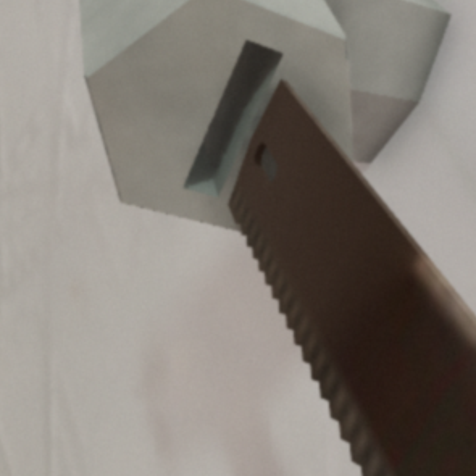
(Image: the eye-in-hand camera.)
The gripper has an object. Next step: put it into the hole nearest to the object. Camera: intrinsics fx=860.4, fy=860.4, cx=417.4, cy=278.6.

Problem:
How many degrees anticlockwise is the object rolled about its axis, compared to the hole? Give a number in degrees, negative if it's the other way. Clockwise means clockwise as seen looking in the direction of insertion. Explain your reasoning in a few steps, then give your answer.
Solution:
Across its leading end, its midline runs from [234, 186] to [274, 92]
Matched to the hole, that would run from [235, 186] to [273, 92]
So it's rolled about 1° clockwise
Final answer: -1

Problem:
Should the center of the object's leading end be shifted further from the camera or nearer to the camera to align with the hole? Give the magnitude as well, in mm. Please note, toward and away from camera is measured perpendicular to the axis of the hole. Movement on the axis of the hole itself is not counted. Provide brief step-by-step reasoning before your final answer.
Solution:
Leading end at [254, 140], hole at [231, 122]
Gap along the axis ≈ 3.1 mm
Pushed straight in, it lands at [251, 132]
Its miss has a component of 14.4 px further from the camera
Scale that way ≈ 4.83 px/mm
Offset = 14.4 / 4.83 = 3.0 mm
Final answer: 3.0 mm nearer

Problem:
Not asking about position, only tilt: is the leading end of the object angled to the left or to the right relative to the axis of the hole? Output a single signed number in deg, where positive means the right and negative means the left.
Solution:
-6
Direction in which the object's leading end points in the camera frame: [-0.39, -0.51, 0.77]
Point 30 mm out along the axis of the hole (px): [260, 216]
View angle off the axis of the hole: 30 deg
